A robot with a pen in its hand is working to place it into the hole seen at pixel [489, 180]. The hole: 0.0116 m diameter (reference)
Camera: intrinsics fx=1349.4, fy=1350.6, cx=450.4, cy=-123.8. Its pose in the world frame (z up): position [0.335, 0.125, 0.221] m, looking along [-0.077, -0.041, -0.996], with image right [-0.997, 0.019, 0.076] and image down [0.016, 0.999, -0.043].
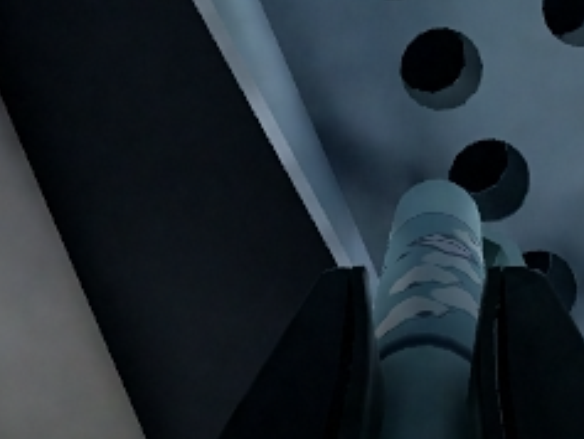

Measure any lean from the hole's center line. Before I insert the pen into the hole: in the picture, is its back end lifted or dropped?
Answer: Lifted

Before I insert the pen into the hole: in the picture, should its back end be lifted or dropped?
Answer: Dropped

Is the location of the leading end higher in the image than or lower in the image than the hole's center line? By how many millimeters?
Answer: 3.3 mm lower

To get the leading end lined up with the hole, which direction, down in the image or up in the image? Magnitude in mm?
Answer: 3.3 mm up

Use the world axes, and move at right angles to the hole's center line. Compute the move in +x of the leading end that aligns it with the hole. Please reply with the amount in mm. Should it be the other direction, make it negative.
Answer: -7.4

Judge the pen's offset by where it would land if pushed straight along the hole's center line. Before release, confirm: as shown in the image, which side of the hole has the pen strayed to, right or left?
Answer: Left

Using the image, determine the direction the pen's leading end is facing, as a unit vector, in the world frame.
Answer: [-0.08, 0.03, -1.00]

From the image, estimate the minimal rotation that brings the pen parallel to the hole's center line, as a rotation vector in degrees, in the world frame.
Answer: [-2, -5, 0]

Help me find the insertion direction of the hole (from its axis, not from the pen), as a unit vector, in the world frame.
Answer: [0.00, 0.00, -1.00]

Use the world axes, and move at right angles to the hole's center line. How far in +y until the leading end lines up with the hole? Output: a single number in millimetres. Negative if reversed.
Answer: -3.2

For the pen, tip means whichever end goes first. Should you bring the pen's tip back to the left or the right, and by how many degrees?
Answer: The left, 4.6°

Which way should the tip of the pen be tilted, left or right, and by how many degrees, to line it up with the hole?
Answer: Left, 4.6 degrees
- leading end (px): (437, 206)
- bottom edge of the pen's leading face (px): (437, 237)
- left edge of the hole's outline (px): (447, 181)
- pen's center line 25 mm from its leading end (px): (435, 241)
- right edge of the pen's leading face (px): (467, 206)
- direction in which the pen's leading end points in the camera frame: [0.00, 0.07, 1.00]

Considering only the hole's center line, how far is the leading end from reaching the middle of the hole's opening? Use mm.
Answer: Hard to tell when looking along the axis: about 0 to 11 mm. A side view would help.
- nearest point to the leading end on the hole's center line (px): (490, 182)
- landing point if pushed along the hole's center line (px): (437, 205)
